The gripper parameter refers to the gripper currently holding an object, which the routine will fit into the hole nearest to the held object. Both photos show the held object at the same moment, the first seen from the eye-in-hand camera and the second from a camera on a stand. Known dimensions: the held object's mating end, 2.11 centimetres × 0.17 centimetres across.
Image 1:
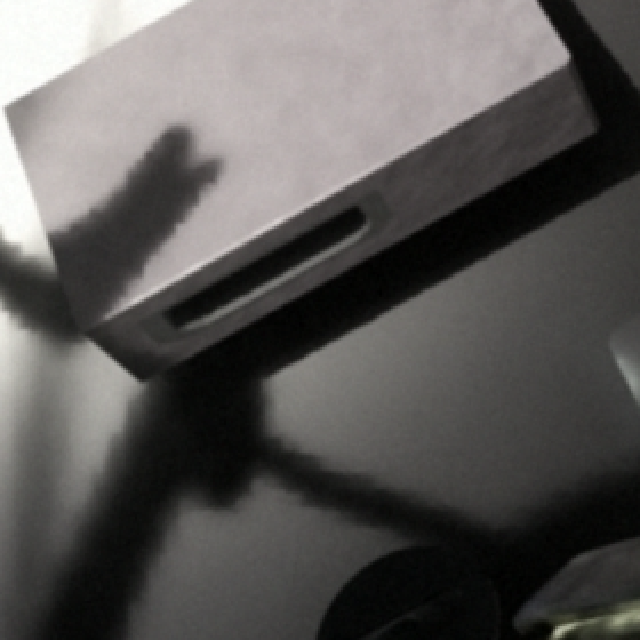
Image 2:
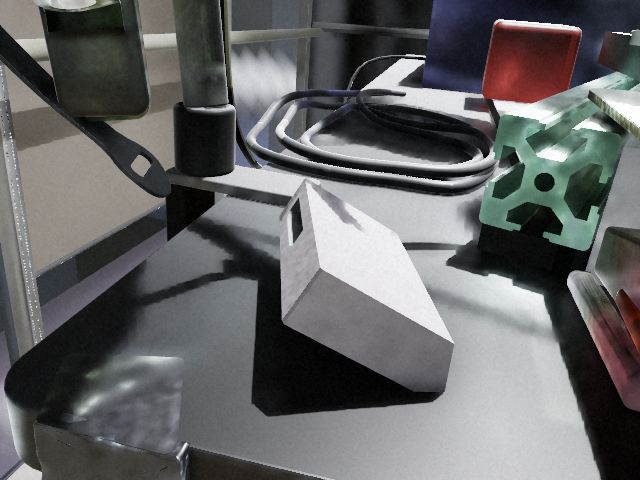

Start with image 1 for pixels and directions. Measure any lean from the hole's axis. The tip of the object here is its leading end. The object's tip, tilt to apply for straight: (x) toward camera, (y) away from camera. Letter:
x
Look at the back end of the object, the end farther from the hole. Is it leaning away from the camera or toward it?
Toward it
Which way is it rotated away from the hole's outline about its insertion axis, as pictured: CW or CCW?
CW
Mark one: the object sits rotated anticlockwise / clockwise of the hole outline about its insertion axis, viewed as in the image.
clockwise
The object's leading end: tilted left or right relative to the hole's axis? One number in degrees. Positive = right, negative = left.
+1
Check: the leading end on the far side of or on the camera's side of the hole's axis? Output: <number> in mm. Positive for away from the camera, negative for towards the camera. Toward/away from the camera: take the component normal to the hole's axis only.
+13.0
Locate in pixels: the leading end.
(378, 560)
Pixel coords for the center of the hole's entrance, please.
(269, 271)
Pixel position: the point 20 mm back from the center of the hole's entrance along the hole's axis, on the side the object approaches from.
(329, 409)
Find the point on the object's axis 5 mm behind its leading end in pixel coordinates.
(391, 593)
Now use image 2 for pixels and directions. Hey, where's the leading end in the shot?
(169, 193)
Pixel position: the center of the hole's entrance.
(294, 221)
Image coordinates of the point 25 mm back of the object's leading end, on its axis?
(97, 127)
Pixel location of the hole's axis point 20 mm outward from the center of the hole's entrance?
(232, 185)
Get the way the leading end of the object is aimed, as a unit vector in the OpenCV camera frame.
[0.65, 0.66, 0.37]
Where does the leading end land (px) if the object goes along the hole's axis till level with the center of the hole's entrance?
(271, 250)
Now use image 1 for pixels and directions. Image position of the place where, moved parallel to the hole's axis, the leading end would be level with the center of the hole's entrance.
(280, 330)
